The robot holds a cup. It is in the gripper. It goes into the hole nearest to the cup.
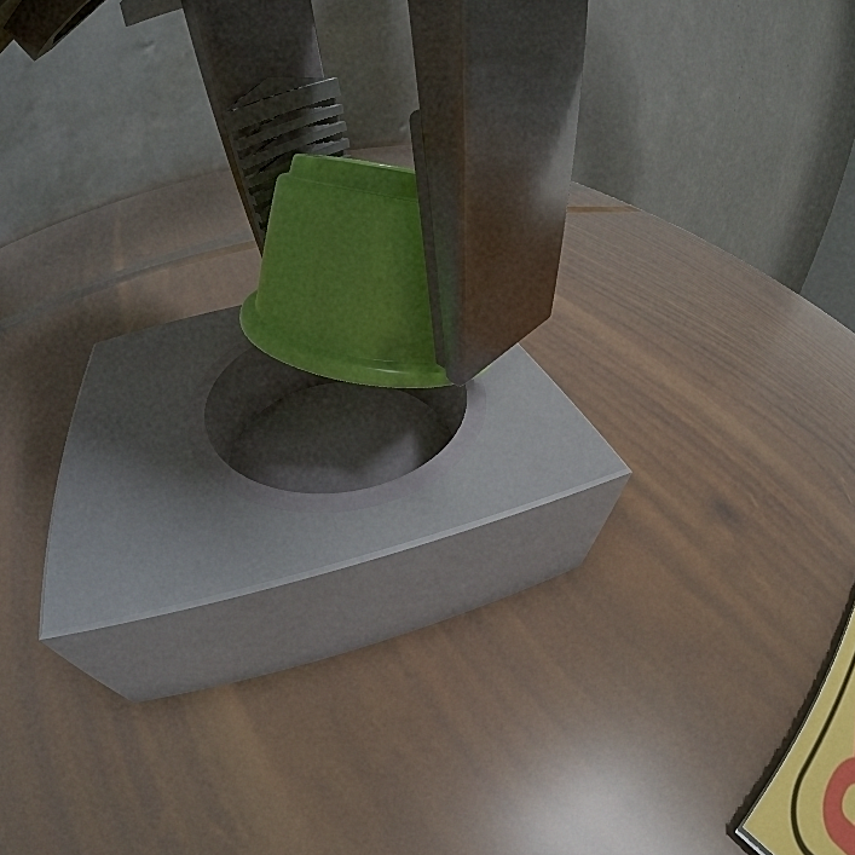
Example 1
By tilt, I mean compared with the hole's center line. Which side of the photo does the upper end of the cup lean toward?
The right.
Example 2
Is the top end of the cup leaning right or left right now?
Right
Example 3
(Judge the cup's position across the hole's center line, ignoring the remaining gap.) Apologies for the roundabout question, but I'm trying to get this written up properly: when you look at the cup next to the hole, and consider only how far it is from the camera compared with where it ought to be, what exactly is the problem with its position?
It's too far from the camera
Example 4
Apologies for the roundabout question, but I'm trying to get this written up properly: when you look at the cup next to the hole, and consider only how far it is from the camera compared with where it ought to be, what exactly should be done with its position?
Move it closer to the camera
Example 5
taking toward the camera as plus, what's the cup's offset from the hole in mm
-5.8 mm
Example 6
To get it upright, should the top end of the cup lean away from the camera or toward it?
toward
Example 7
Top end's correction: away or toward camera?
toward
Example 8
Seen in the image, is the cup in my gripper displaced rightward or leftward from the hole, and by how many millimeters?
Rightward, 7.7 mm
